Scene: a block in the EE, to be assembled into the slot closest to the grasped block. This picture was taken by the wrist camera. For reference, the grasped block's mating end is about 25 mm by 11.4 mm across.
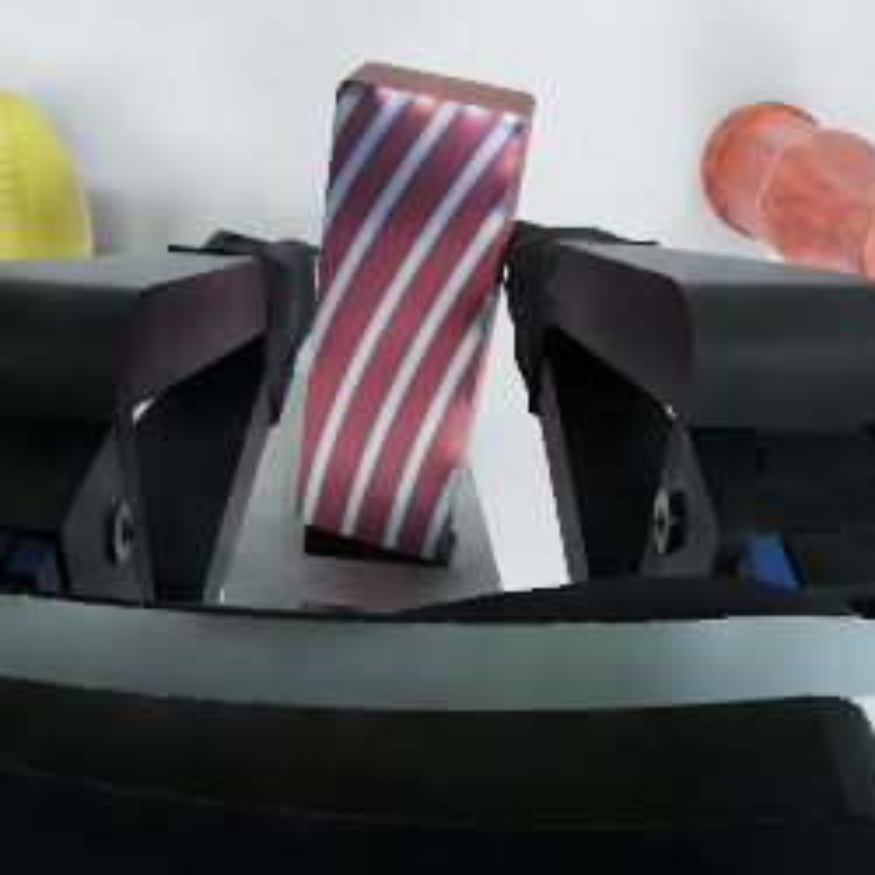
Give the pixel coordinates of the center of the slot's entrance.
(382, 543)
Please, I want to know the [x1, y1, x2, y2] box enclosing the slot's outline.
[303, 517, 463, 569]
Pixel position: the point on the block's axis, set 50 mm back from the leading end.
(414, 258)
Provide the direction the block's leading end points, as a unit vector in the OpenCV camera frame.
[-0.12, 0.90, 0.42]
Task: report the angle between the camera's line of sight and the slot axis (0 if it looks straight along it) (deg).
59°
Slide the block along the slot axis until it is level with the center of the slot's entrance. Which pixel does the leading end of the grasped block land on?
(374, 533)
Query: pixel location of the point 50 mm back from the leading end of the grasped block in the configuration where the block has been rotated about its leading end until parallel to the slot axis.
(417, 234)
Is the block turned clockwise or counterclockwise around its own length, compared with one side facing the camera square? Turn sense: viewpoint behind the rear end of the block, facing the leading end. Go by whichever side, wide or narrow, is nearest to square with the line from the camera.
Clockwise
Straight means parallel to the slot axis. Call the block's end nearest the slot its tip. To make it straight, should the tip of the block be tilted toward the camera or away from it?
The tip should be tilted 12° toward the camera.
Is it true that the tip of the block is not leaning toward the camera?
Yes
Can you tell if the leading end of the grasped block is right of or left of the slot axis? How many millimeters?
Left, 1.7 mm
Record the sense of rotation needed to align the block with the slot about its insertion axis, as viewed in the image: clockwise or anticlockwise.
anticlockwise
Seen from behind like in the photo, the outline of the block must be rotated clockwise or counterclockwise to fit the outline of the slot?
counterclockwise
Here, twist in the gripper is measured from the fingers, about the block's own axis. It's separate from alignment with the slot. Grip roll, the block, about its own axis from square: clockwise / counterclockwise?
Clockwise
